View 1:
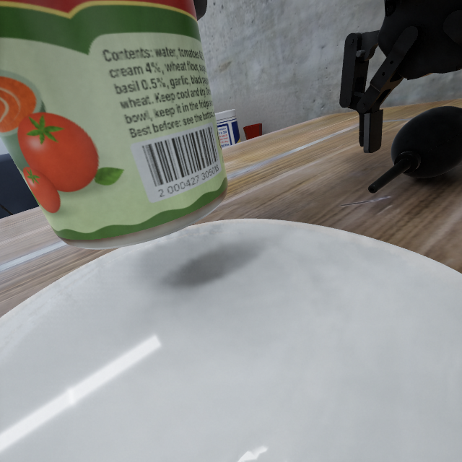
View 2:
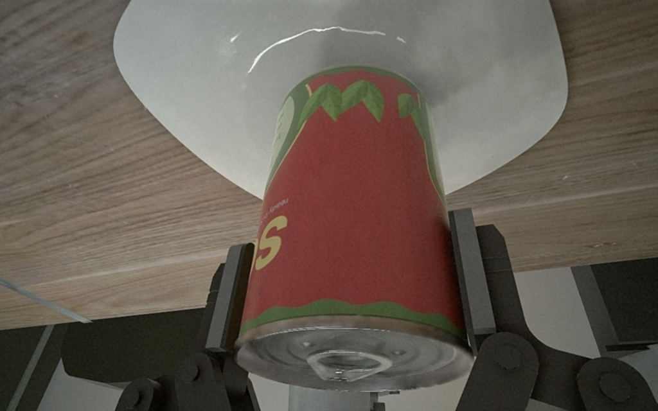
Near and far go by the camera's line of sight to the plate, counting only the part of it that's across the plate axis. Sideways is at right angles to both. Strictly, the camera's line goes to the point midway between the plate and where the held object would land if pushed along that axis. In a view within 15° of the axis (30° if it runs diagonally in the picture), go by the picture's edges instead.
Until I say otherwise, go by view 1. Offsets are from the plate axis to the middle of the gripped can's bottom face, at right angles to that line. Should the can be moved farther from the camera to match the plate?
No
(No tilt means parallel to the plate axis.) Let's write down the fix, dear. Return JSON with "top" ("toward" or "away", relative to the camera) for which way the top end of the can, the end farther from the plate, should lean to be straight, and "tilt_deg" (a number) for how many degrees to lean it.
{"top": "away", "tilt_deg": 2}
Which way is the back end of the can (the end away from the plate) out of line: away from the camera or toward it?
Toward it
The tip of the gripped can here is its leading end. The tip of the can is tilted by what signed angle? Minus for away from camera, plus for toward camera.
-2°
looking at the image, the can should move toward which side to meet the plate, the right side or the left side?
the left side
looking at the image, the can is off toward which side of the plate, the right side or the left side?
the right side
